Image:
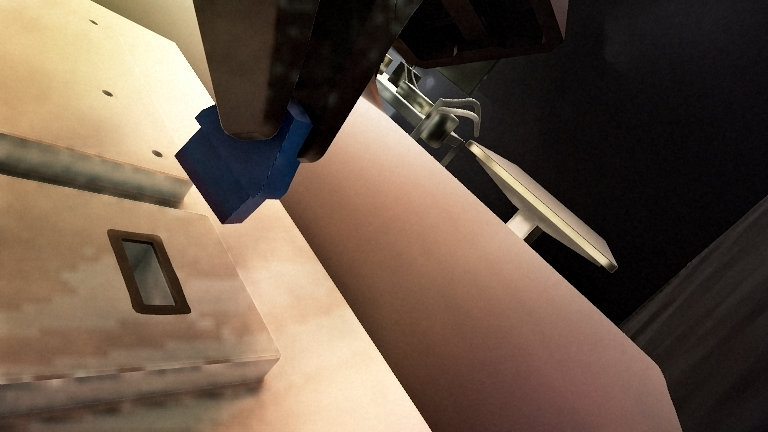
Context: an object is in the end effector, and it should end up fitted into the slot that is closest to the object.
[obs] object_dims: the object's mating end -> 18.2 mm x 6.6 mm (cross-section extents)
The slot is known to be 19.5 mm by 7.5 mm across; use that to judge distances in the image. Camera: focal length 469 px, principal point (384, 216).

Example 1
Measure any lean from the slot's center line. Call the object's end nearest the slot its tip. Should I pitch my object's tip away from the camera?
No.

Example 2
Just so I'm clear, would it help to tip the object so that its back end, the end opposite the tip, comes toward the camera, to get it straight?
No

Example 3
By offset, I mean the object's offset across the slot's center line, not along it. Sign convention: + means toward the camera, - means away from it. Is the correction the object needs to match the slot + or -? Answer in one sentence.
The correction is +.

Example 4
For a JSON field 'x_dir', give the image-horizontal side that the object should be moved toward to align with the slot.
left

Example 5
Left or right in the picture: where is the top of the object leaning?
Right

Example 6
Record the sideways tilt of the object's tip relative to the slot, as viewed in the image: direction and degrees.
Left, 9.0°

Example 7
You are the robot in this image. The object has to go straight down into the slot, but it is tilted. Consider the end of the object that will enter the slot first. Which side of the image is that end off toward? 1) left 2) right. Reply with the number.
1

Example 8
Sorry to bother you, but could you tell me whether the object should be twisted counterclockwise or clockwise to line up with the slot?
Clockwise

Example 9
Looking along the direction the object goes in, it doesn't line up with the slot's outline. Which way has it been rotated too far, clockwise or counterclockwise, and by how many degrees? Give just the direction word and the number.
counterclockwise 20.1
